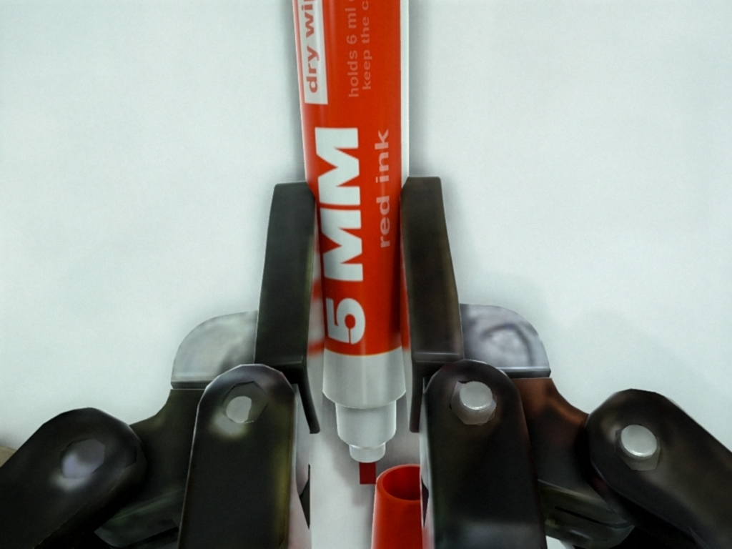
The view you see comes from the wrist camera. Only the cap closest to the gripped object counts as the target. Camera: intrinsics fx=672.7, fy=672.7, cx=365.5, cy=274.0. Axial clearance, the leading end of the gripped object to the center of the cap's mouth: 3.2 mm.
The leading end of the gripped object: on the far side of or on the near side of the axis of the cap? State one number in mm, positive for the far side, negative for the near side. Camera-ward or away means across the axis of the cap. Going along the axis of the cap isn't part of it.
-3.6
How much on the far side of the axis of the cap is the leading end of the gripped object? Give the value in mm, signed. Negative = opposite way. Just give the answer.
-3.6
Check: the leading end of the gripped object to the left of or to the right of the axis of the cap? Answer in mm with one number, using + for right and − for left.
-8.7
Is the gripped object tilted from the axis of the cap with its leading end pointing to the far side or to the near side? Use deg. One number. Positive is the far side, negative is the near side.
4
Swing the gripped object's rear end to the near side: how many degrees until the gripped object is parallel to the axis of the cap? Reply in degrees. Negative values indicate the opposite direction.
-4
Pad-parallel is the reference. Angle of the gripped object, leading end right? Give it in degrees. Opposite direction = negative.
0
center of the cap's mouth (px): (412, 482)
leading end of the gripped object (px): (368, 479)
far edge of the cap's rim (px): (410, 466)
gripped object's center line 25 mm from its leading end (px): (364, 366)
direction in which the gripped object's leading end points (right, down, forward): [0.03, 0.94, 0.34]
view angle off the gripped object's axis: 53°
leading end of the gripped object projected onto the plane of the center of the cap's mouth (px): (368, 493)
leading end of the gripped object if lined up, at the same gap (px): (411, 468)
